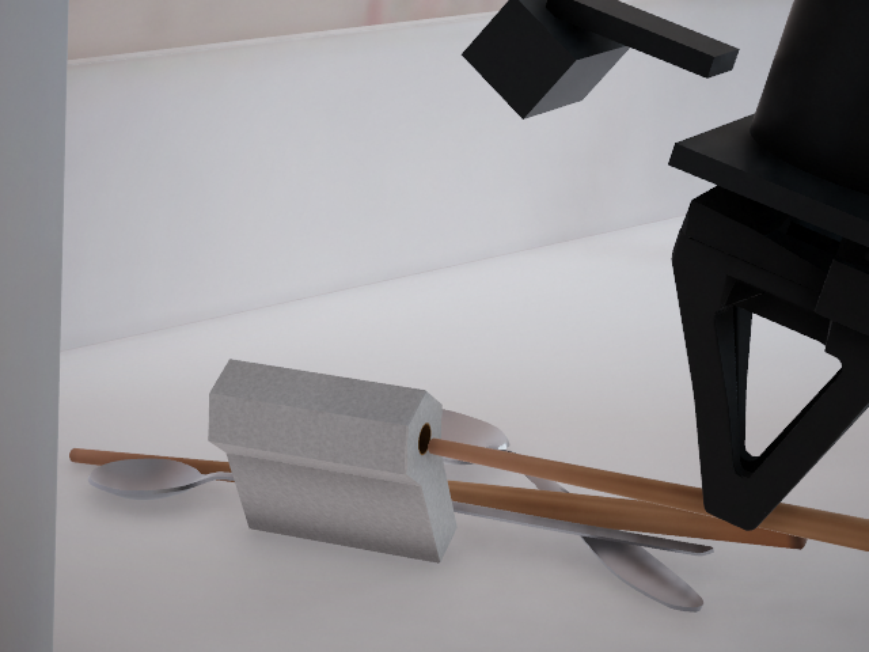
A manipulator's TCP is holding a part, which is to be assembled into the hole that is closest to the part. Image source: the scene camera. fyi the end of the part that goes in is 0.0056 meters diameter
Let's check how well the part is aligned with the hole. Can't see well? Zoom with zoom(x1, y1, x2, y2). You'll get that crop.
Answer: zoom(390, 370, 530, 510)
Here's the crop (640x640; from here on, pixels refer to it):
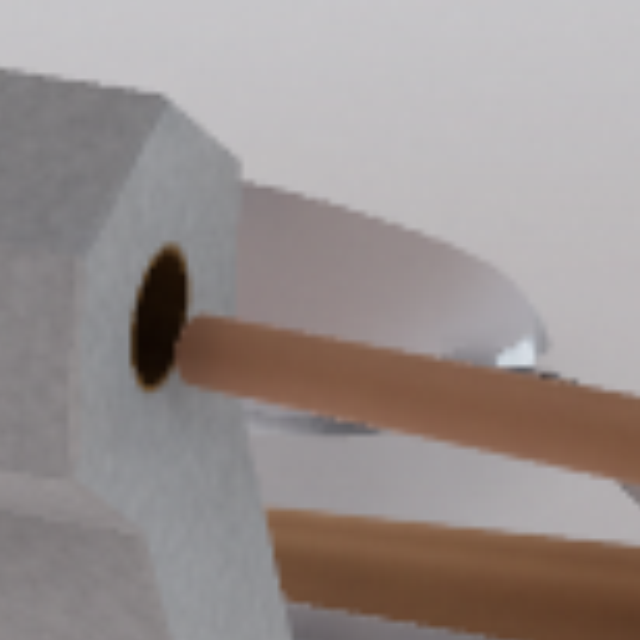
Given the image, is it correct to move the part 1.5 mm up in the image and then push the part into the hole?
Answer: No. Tilt the part's rear end 2 degrees up in the image, pivoting on its leading end. Then make that move, and push it straight in.
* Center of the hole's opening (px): [160, 318]
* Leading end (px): [185, 347]
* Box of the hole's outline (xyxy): [133, 251, 186, 385]
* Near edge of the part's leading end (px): [171, 345]
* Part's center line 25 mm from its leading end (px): [564, 425]
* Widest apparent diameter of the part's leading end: 75 px
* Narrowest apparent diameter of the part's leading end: 27 px
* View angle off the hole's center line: 69 degrees
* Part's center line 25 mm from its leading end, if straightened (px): [567, 411]
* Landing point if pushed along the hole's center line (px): [160, 343]
